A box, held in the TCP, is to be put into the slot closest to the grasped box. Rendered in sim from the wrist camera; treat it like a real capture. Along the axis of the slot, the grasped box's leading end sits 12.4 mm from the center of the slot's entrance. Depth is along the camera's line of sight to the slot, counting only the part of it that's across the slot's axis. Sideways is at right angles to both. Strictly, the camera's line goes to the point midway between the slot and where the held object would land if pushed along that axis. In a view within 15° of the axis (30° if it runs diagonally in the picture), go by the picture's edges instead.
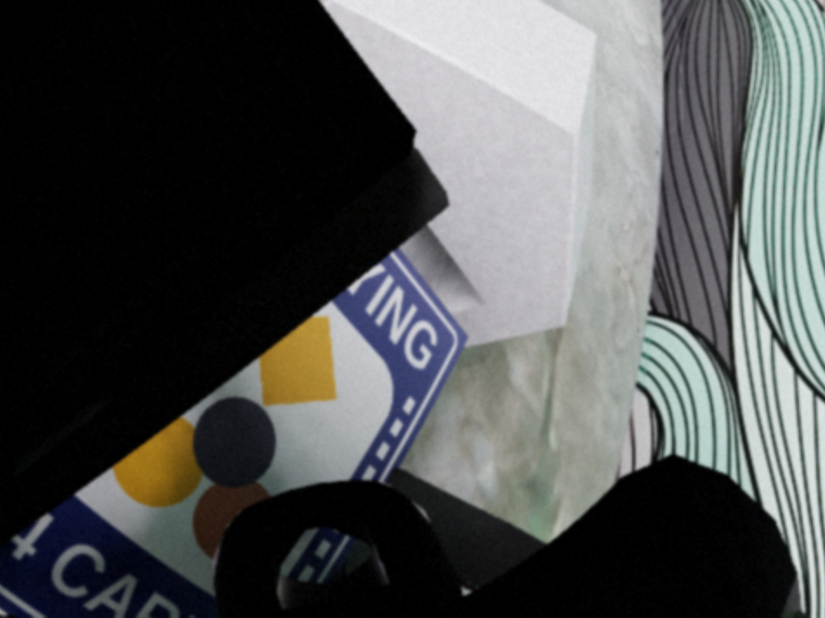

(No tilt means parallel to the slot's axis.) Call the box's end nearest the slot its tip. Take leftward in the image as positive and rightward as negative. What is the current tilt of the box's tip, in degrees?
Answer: -3°

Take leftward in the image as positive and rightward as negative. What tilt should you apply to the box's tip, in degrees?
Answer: 3°

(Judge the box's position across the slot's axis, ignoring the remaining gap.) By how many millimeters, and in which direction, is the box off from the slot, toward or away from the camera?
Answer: 3.8 mm toward the camera

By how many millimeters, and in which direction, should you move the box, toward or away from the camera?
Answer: 3.8 mm away from the camera

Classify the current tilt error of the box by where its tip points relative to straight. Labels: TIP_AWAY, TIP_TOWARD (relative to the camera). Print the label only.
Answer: TIP_TOWARD

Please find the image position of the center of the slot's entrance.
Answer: (375, 217)

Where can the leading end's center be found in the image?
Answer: (356, 241)

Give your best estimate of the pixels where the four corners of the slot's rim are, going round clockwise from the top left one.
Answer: (259, 127), (321, 83), (486, 304), (416, 321)

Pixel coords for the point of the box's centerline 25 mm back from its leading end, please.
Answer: (288, 331)

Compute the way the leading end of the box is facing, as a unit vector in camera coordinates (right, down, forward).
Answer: [0.49, -0.60, 0.63]

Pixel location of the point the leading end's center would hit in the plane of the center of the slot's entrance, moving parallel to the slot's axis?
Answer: (379, 206)
